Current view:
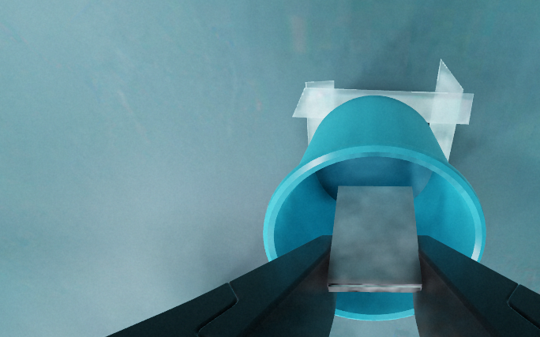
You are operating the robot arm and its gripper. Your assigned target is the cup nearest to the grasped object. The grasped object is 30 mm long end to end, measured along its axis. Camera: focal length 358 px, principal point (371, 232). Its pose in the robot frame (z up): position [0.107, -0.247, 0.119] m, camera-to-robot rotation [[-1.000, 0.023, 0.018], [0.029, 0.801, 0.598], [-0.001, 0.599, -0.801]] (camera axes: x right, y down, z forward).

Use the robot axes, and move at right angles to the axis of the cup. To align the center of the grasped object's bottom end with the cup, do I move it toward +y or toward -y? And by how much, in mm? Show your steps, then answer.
Move to the right ≈ -0.2 mm, along [-1.00, 0.02, 0.00]
Move further from the camera ≈ 13.1 mm, along [0.02, 1.00, 0.00]
y: -0.2 × 0.02 + 13.1 × 1.0 = 13.1 mm
Final answer: 13.1 mm +y
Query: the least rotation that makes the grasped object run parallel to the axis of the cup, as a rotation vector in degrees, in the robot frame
[10, -1, 0]
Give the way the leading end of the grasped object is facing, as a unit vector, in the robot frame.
[-0.02, -0.18, -0.98]
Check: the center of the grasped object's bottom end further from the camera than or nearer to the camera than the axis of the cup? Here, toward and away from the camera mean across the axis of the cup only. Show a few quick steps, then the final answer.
Leading end at (374, 223), cup at (374, 250)
Gap along the axis ≈ 3.9 mm
Pushed straight in, it lands at (374, 215)
Its miss has a component of 35.1 px nearer to the camera
Scale that way ≈ 2.68 px/mm
Offset = 35.1 / 2.68 = 13.1 mm
Final answer: nearer
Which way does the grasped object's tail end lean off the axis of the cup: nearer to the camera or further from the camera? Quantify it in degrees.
10 degrees further
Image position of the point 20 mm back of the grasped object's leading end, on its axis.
(374, 282)
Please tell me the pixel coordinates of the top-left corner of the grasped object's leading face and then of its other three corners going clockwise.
(338, 185), (412, 185), (404, 254), (344, 253)
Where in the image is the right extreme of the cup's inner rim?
(476, 249)
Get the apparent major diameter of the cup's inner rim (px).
205
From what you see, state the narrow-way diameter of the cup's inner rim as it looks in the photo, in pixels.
159
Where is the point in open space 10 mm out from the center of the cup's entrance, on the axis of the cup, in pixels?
(374, 272)
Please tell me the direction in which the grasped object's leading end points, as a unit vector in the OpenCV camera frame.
[0.01, -0.73, 0.68]
